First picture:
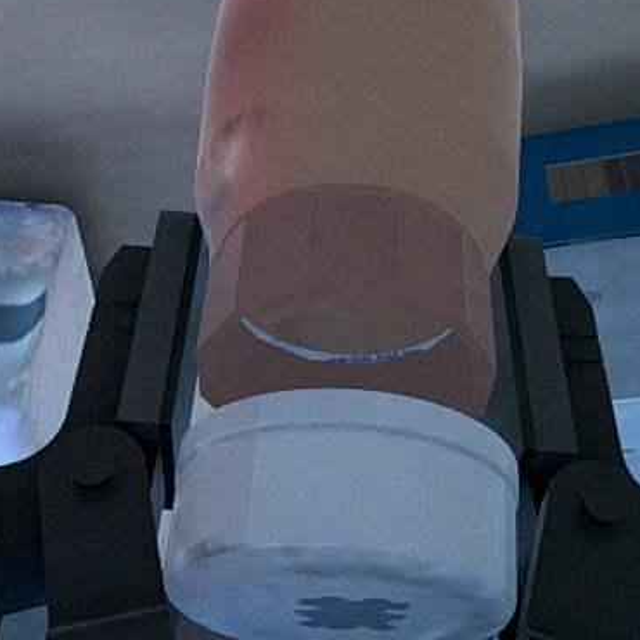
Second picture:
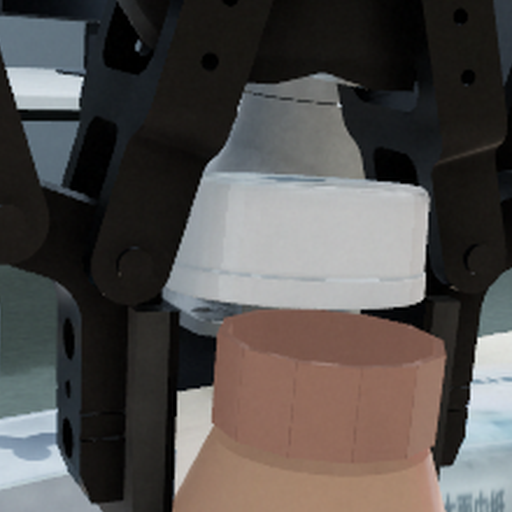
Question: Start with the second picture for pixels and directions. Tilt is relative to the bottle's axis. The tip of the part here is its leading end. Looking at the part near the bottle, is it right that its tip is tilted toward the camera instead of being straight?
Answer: Yes
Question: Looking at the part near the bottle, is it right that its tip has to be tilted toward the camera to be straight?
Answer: No
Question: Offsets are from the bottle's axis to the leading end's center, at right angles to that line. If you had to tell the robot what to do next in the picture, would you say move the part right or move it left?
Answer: I'd say move it right.
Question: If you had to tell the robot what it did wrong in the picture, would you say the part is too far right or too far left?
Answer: I'd say it's too far left.
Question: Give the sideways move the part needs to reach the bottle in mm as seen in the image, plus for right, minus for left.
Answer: +6.4 mm
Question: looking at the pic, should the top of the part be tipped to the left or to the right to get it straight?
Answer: right
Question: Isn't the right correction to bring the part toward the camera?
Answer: Yes
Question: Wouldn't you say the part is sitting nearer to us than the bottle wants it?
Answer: No
